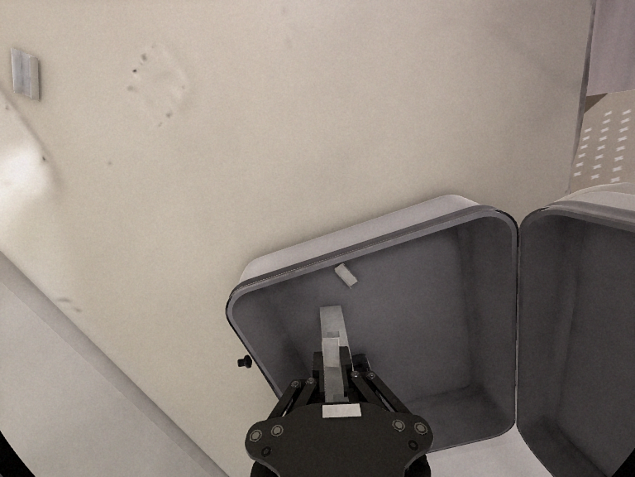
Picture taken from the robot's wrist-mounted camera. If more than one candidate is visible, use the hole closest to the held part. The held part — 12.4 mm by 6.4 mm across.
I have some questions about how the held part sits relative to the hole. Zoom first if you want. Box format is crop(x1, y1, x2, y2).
crop(290, 310, 390, 410)
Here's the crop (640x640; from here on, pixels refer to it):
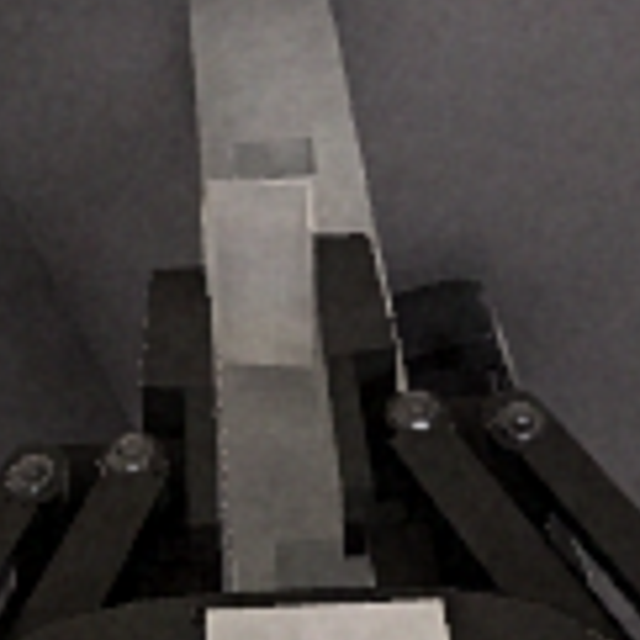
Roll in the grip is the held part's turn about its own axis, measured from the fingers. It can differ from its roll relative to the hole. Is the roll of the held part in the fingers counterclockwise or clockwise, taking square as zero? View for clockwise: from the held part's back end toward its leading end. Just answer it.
clockwise
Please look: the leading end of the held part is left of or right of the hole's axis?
left
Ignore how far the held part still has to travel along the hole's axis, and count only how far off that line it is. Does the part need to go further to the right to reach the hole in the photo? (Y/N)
Y
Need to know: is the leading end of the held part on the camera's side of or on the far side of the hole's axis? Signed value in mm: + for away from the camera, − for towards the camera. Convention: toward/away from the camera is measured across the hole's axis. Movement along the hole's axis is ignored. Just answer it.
+3.3
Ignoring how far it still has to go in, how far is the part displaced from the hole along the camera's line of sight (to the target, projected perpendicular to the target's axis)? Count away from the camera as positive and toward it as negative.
+3.3 mm
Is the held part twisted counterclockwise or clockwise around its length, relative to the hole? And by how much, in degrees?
clockwise, 9.9 deg
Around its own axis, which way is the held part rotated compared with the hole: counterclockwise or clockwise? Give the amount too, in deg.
clockwise, 9.9 deg
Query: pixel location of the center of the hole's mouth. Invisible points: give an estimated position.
x=328, y=570
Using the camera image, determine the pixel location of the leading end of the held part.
x=268, y=385
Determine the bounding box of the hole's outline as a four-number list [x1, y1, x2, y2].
[270, 532, 388, 609]
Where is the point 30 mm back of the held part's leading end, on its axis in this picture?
x=258, y=212
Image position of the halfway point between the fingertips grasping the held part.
x=260, y=292
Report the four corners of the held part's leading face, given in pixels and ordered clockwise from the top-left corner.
x=220, y=358, x=319, y=365, x=317, y=413, x=215, y=405
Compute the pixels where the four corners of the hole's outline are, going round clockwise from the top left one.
x=270, y=543, x=378, y=532, x=388, y=598, x=277, y=609
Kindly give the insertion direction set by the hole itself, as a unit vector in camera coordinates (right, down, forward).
[0.08, 0.90, 0.42]
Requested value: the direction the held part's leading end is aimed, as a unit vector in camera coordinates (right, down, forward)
[0.06, 0.90, 0.43]
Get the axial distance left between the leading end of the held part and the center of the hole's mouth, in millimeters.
31.9 mm
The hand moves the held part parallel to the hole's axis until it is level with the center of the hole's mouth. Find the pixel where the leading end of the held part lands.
x=280, y=546
